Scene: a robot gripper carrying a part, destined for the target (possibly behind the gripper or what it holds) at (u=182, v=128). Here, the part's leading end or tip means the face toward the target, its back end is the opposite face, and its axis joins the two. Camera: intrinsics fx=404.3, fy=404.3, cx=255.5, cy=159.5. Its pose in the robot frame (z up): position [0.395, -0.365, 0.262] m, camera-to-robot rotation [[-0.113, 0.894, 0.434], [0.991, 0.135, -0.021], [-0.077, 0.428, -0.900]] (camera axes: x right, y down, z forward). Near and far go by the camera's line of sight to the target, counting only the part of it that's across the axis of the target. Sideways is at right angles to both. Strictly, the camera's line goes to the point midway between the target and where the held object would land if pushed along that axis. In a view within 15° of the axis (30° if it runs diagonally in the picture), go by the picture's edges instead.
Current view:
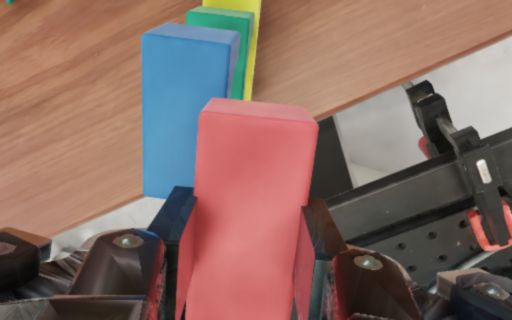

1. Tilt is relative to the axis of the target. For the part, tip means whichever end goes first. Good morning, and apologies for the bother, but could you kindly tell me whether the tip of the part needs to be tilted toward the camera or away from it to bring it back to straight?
Toward
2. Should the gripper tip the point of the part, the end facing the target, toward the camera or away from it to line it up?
Toward the camera
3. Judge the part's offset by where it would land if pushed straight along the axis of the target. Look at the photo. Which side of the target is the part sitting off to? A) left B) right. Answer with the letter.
B
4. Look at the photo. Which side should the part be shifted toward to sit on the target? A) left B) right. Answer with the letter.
A
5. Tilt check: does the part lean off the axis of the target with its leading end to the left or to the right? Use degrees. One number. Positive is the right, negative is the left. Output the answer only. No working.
-1
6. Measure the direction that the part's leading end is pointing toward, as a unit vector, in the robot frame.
[0.18, -0.06, -0.98]
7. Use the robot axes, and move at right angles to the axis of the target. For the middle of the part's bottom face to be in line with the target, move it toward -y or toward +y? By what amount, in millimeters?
-y, 25.8 mm
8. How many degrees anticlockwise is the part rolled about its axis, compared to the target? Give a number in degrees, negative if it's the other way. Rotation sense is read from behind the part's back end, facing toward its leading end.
1
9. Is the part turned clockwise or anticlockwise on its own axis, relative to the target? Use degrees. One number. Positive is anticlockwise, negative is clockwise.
1
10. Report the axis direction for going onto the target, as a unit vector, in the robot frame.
[0.00, 0.00, -1.00]
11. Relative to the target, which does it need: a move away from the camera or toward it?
toward
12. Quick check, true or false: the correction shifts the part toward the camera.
True
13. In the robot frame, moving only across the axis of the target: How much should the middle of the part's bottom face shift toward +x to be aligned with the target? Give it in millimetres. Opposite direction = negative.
-14.1
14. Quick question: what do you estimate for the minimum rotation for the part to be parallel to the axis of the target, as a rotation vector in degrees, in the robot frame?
[4, 10, 0]
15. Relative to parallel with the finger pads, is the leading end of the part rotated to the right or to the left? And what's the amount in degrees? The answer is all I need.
0°
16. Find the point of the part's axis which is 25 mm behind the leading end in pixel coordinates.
(247, 224)
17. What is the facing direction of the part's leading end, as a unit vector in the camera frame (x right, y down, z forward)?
[-0.01, -0.27, 0.96]
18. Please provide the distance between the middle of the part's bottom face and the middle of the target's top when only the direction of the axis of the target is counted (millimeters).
12.3 mm
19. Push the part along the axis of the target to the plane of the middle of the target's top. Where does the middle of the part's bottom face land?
(251, 174)
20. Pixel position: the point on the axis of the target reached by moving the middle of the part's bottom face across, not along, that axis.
(172, 142)
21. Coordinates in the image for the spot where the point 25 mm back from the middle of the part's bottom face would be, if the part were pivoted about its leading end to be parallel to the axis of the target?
(240, 237)
